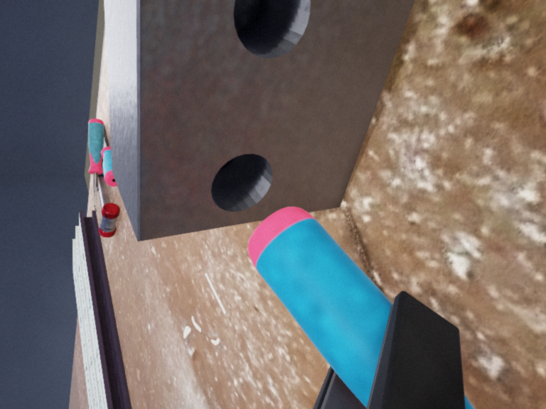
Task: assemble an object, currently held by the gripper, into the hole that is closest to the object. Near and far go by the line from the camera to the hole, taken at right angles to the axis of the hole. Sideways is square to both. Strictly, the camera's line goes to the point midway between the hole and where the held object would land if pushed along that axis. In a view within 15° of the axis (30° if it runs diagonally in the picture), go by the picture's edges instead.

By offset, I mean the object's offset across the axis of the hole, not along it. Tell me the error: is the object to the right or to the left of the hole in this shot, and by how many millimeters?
To the left, 2 millimeters
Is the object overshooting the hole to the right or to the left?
left
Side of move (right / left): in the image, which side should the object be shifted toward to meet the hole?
Right
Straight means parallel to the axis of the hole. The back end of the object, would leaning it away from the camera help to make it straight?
No
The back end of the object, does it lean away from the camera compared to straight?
Yes
